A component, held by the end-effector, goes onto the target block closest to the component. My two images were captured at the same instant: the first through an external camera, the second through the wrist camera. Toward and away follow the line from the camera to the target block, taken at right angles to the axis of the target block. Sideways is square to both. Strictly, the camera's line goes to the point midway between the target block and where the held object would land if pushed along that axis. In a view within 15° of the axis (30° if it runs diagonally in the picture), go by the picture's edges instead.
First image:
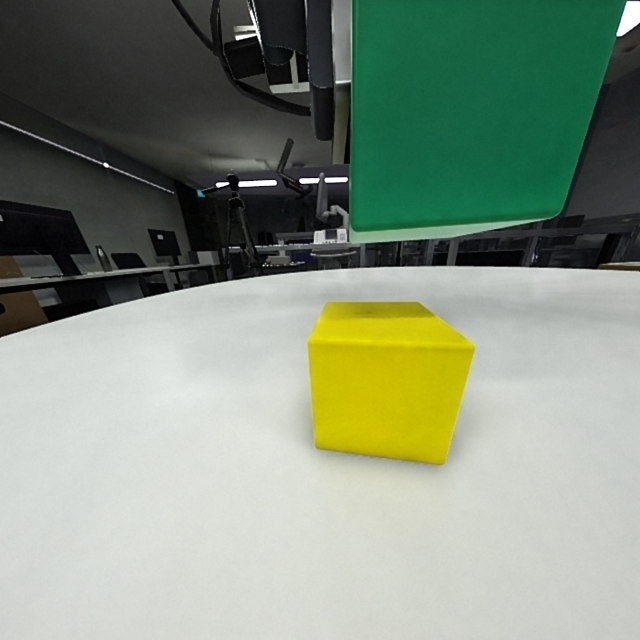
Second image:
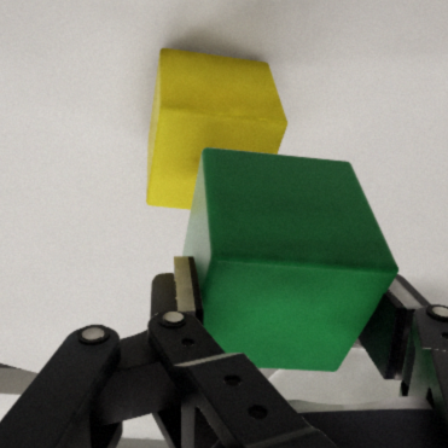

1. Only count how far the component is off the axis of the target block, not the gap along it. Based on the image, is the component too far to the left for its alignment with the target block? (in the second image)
No
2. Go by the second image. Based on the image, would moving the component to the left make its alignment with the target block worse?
No
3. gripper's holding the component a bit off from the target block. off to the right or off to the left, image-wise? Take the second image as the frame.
to the right
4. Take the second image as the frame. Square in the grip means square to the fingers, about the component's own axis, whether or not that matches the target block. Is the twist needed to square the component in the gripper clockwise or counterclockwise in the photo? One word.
counterclockwise
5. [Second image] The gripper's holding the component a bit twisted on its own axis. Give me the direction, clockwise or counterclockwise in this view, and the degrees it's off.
Clockwise, 7°
